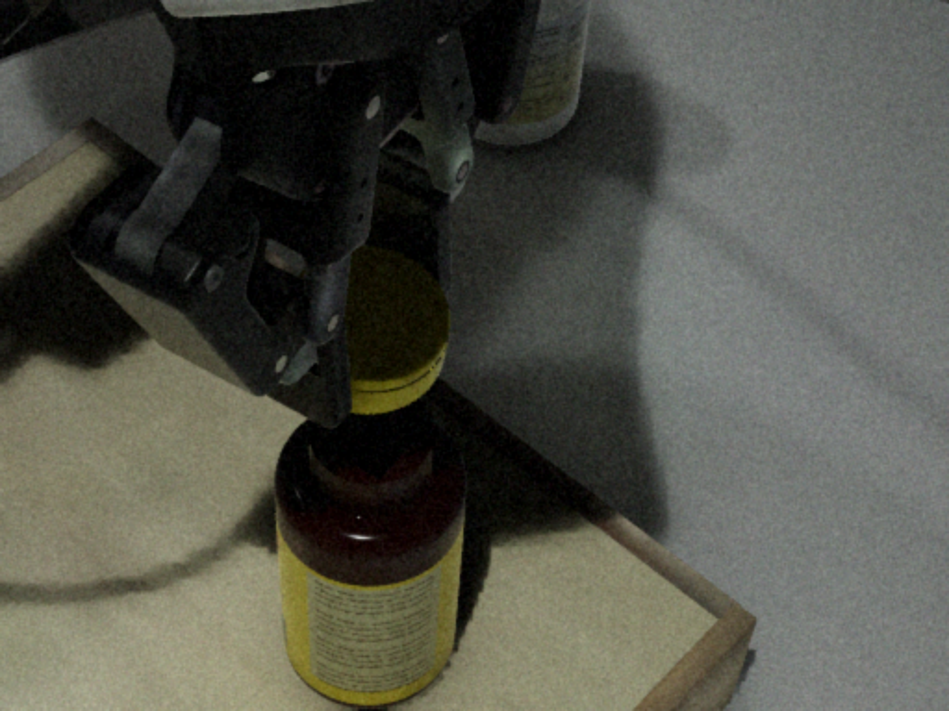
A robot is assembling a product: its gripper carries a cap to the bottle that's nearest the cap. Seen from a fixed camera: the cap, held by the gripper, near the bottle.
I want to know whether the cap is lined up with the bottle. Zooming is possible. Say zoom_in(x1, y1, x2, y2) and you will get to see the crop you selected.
zoom_in(190, 160, 580, 550)
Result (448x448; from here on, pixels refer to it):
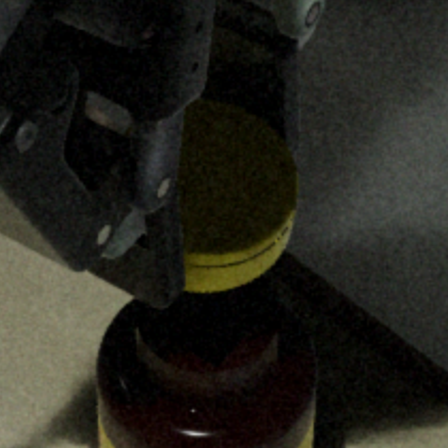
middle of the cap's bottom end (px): (197, 211)
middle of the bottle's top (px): (207, 313)
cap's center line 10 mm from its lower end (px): (203, 185)
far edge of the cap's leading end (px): (199, 132)
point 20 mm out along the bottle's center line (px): (208, 259)
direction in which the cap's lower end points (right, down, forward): [-0.15, 0.52, 0.84]
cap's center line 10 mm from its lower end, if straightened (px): (198, 181)
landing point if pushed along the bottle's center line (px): (197, 301)
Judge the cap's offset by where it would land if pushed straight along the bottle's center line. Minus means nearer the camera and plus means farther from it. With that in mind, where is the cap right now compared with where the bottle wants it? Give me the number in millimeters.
+3.1 mm
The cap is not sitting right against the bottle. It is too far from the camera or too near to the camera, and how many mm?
Too far from the camera, by 3.1 mm.
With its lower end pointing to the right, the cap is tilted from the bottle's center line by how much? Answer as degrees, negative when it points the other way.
-6
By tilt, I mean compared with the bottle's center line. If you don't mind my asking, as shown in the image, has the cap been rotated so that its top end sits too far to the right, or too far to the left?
Its top end sits 6° too far to the right.
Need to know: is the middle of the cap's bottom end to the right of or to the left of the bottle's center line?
left
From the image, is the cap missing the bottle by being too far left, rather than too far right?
Yes
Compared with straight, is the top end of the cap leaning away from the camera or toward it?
Toward
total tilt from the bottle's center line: 8°
